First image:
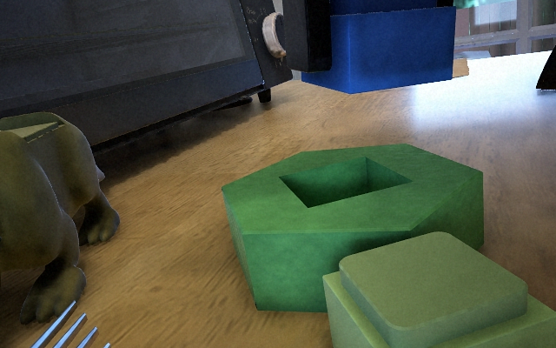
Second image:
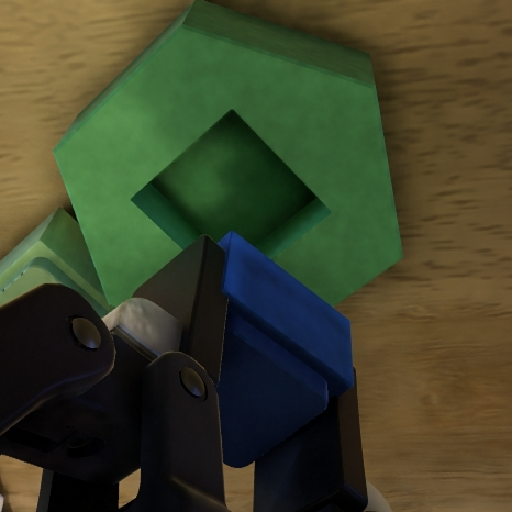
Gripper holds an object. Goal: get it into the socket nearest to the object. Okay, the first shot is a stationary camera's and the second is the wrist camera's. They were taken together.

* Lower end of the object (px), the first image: x=371, y=80
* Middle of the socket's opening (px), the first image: x=340, y=178
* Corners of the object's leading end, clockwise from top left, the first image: x=301, y=81, x=387, y=70, x=452, y=79, x=349, y=94
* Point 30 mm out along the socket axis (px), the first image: x=329, y=86
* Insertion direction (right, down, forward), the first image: [0.16, 0.94, 0.30]
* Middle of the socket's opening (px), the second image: x=230, y=205
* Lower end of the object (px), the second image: x=240, y=321
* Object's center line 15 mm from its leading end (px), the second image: x=235, y=370
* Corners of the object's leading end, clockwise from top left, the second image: x=132, y=321, x=231, y=228, x=351, y=320, x=247, y=401
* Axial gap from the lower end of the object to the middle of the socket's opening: 30 mm
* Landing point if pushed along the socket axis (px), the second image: x=250, y=251
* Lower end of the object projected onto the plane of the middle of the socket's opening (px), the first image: x=379, y=174

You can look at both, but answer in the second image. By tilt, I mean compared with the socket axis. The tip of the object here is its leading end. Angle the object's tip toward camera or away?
away

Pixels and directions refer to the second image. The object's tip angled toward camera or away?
toward

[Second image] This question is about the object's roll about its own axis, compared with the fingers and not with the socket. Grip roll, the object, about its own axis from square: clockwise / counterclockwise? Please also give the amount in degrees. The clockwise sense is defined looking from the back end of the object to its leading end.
5° counterclockwise

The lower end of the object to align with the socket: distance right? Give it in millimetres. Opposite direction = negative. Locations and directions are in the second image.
-6

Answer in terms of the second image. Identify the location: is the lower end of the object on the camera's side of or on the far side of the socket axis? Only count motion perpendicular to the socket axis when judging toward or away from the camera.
Far side

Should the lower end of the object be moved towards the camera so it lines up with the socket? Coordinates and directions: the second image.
Yes

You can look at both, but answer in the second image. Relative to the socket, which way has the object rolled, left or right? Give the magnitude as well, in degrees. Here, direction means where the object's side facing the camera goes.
5° left

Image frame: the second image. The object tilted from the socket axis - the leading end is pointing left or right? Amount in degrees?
1° left
